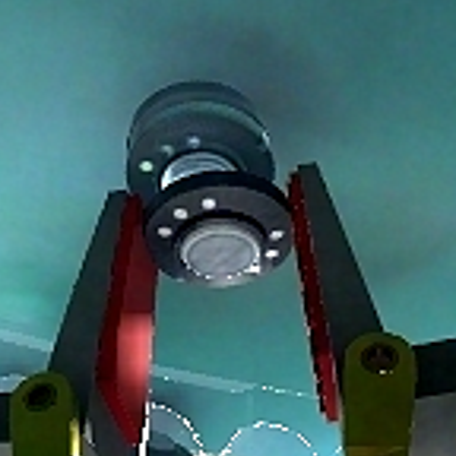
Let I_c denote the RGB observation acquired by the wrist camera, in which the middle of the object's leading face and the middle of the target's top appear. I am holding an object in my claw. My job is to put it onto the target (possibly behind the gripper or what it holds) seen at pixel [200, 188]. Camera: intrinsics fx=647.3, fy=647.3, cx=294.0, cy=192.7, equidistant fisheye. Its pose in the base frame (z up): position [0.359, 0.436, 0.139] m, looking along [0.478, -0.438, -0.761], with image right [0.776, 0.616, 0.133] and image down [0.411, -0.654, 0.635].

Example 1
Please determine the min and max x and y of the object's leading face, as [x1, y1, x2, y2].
[142, 168, 294, 271]

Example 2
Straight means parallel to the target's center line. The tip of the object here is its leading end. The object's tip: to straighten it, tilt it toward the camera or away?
Away, by 5°.

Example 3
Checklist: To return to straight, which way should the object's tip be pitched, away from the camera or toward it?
The tip should be pitched 5° away from the camera.

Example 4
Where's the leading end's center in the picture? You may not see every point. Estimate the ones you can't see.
(218, 224)

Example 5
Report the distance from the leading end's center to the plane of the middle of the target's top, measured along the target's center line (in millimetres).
4.2

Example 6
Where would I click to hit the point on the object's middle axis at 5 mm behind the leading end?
(219, 240)

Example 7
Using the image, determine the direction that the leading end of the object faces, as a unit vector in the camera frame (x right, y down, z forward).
[-0.13, -0.70, 0.70]

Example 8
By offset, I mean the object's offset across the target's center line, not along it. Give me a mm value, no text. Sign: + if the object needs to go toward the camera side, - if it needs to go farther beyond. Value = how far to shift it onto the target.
7.7

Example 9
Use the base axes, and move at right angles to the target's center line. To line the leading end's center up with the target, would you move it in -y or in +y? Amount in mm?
4.0 mm +y

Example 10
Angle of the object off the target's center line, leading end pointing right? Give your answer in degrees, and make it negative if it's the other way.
0

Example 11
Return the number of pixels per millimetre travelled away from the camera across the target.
3.3

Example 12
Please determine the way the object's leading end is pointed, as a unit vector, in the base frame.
[-0.06, 0.08, -1.00]

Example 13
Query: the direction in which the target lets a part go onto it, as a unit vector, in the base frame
[0.00, 0.00, -1.00]

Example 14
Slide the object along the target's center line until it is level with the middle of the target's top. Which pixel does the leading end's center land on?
(217, 212)

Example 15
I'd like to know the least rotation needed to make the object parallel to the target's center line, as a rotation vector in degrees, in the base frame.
[-4, -3, 0]
